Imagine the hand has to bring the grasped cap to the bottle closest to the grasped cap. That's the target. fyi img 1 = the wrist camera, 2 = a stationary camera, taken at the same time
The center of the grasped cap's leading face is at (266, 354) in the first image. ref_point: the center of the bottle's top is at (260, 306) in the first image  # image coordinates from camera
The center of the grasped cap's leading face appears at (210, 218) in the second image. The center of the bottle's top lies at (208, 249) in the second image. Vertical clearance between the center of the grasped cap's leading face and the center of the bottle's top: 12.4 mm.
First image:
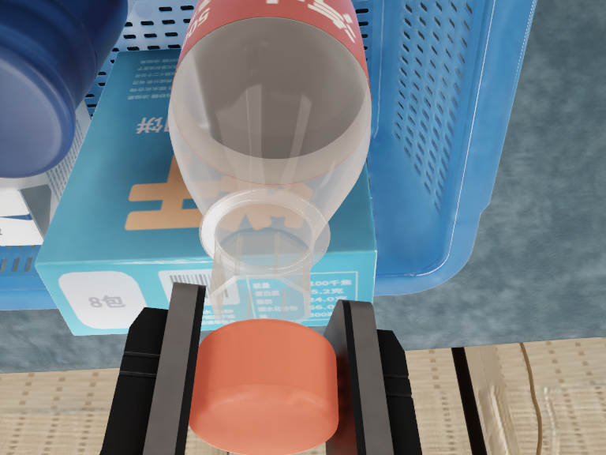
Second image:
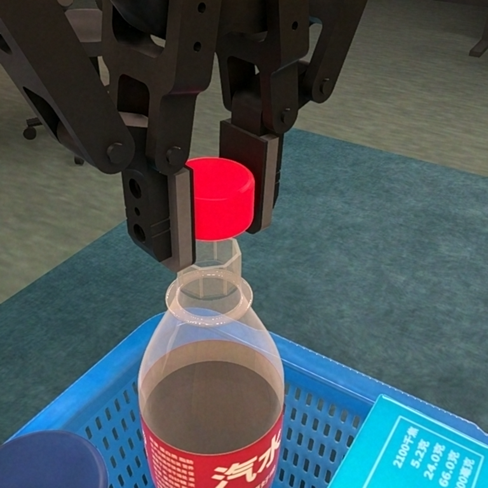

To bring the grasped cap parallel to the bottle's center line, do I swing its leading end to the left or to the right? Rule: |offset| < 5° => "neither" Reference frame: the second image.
neither

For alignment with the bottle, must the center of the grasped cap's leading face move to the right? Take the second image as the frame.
no

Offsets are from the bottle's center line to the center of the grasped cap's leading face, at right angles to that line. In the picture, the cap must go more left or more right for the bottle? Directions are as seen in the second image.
More left

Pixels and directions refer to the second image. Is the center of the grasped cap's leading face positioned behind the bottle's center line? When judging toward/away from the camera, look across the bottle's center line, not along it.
yes

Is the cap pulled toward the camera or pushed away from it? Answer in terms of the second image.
pushed
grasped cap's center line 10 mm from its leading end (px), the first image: (264, 397)
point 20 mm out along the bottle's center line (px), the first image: (256, 386)
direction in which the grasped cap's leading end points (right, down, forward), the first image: [0.00, -0.73, 0.68]
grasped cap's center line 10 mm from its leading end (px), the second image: (210, 193)
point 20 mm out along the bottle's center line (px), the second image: (206, 201)
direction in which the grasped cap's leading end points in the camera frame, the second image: [-0.02, 0.81, 0.59]
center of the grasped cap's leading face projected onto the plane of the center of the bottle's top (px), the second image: (211, 247)
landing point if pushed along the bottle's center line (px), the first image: (269, 306)

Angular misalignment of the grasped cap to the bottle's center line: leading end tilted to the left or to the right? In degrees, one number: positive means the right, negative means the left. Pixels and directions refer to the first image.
0
